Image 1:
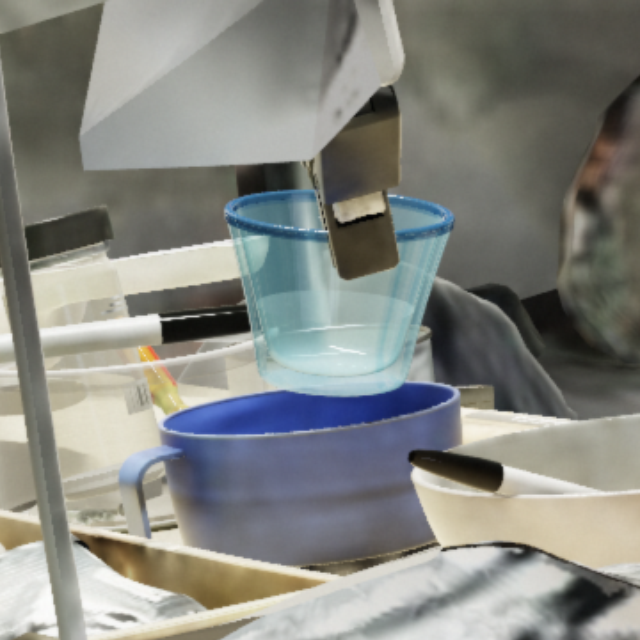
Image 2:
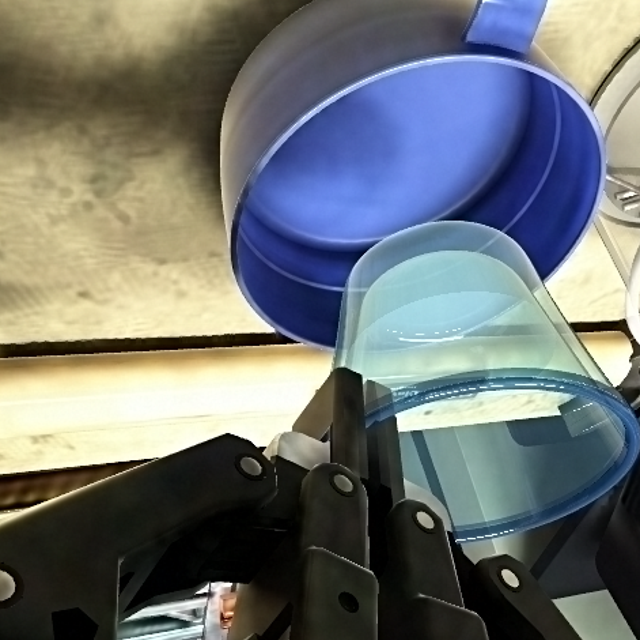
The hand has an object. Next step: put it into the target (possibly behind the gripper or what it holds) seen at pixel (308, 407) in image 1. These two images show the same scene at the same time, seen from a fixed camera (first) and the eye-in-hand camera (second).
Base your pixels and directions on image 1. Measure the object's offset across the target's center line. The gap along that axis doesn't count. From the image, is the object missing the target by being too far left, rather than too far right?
No
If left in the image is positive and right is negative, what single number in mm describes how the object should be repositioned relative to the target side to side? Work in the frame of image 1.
+9.2 mm
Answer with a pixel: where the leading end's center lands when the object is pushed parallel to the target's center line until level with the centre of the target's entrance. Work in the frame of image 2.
(428, 264)
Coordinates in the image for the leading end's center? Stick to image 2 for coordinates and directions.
(435, 280)
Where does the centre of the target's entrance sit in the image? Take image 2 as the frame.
(425, 228)
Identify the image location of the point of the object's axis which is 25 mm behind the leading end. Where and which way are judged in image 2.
(450, 352)
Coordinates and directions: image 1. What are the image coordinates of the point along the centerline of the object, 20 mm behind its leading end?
(334, 326)
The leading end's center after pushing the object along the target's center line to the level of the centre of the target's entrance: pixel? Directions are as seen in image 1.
(334, 400)
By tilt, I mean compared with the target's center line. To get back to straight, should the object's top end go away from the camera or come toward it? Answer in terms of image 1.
Away
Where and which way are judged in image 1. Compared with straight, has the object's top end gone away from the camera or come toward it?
Toward
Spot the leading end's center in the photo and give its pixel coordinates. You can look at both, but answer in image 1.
(332, 381)
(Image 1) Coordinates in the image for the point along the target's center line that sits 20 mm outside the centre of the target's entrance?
(302, 351)
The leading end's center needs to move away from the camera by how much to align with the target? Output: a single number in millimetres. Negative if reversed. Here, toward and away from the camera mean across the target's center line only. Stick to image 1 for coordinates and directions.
-11.1
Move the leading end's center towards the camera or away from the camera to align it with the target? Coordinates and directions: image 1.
towards
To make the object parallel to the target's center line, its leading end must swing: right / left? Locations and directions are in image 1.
right
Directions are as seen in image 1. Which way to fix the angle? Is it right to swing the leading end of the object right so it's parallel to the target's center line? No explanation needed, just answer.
yes
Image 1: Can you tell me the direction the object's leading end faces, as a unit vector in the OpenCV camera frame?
[-0.03, 0.97, 0.25]
